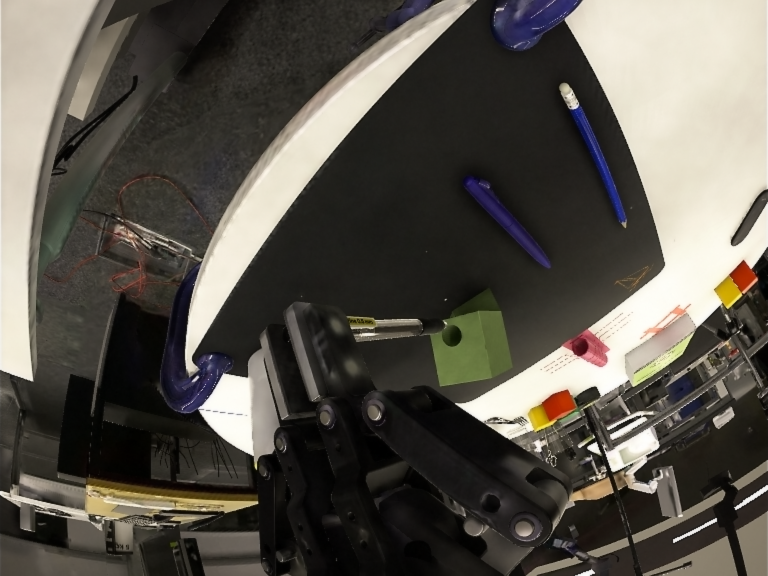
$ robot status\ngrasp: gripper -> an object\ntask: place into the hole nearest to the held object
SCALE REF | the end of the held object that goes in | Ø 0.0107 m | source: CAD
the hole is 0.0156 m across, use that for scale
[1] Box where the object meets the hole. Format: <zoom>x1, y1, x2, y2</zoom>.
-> <zoom>390, 280, 490, 380</zoom>
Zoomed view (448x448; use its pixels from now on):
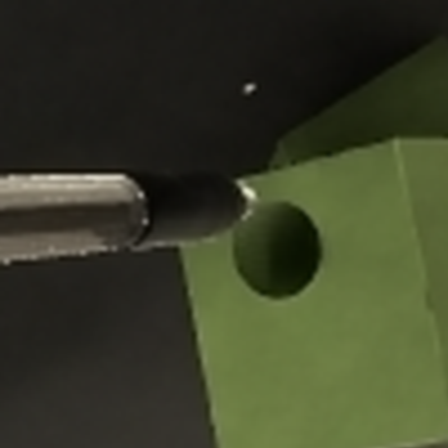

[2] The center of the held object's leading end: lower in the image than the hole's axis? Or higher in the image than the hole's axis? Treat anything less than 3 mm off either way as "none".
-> higher

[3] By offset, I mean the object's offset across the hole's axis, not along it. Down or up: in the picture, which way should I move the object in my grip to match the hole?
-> down

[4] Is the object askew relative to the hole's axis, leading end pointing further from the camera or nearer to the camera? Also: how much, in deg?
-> further, 1 degree

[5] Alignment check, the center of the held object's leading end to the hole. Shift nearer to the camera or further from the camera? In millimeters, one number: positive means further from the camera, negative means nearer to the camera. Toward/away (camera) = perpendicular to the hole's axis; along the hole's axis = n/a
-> 2.2

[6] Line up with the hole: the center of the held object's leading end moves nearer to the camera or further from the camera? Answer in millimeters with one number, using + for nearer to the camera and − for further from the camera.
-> -2.2
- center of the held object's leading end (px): (247, 201)
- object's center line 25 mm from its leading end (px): (169, 207)
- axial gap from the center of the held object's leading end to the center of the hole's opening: 13.6 mm
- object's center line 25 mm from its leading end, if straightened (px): (167, 206)
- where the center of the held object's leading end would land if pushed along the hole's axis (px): (285, 199)
